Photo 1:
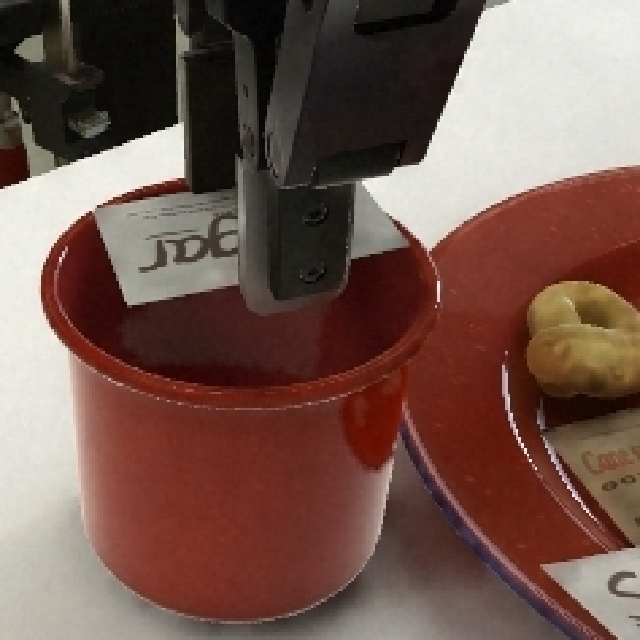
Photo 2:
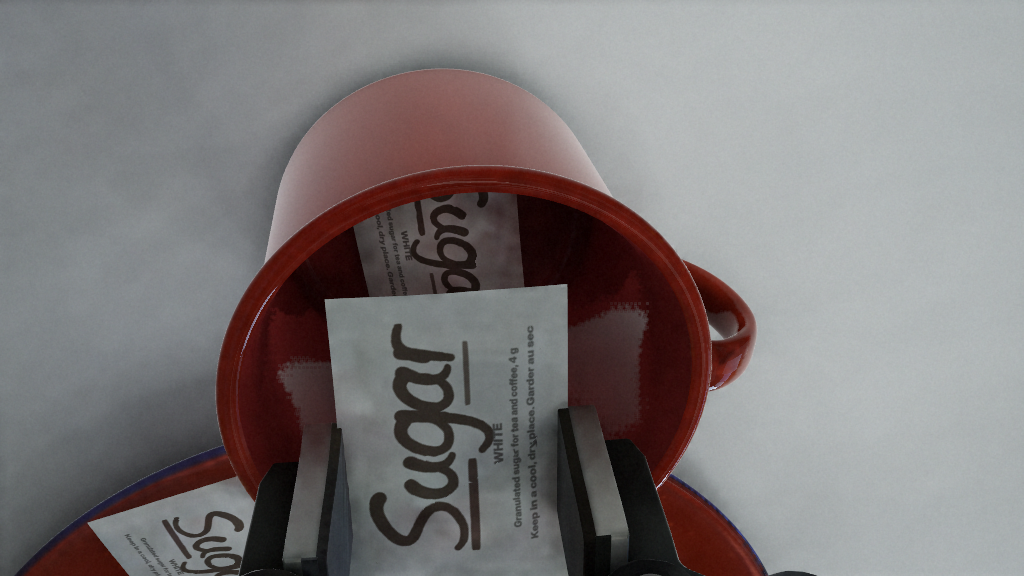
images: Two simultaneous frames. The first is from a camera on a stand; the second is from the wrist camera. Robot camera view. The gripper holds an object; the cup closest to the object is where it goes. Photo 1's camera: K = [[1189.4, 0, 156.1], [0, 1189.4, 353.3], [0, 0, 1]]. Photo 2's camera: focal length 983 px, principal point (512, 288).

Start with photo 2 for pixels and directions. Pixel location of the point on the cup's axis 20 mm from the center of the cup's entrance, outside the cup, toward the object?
(488, 475)
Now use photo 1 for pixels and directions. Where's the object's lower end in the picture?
(234, 233)
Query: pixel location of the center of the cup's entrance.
(239, 270)
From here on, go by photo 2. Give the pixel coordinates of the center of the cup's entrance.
(473, 404)
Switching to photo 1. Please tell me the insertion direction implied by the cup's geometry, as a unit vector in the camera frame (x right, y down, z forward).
[0.02, 0.79, 0.61]
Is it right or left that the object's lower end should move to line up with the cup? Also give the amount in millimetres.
1.5 mm right
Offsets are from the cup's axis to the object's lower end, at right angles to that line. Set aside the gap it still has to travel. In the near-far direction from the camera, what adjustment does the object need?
Move it farther from the camera.
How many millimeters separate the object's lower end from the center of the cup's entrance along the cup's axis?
12.6 mm
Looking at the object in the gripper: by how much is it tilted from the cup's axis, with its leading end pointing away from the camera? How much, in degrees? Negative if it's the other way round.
1
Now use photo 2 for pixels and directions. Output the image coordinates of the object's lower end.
(458, 436)
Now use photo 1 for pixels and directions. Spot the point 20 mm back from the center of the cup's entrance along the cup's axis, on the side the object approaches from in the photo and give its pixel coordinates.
(241, 193)
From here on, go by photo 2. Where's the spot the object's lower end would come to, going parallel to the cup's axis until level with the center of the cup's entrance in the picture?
(451, 393)
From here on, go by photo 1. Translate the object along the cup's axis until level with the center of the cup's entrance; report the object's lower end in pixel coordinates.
(232, 281)
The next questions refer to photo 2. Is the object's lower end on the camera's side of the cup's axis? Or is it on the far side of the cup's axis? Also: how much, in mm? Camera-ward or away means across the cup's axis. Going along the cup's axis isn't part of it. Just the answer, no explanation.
3.3 mm to the camera's side
